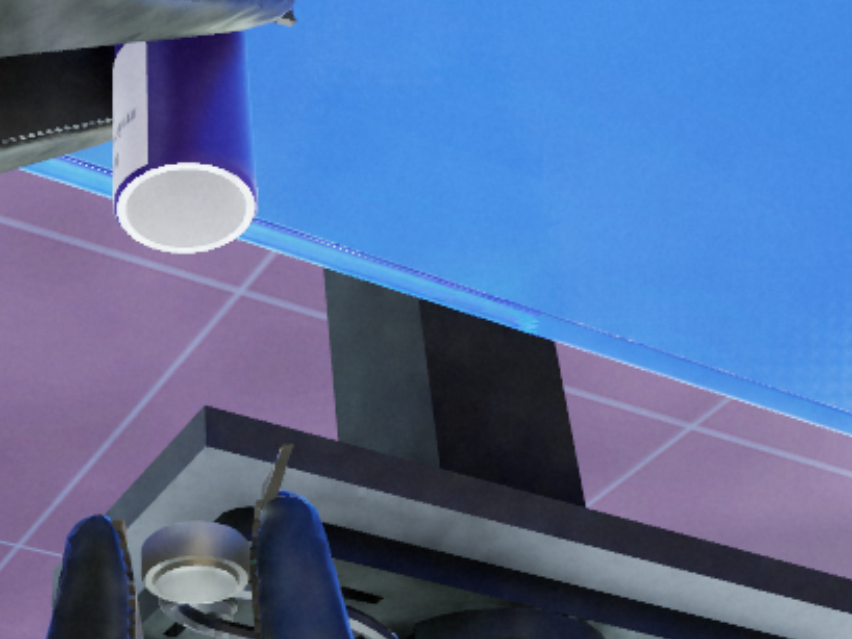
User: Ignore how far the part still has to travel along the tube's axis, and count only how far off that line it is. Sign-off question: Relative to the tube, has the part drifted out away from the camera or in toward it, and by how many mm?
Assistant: Out away from the camera, 6.6 mm

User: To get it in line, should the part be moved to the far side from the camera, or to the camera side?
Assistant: To the camera side, 6.6 mm.
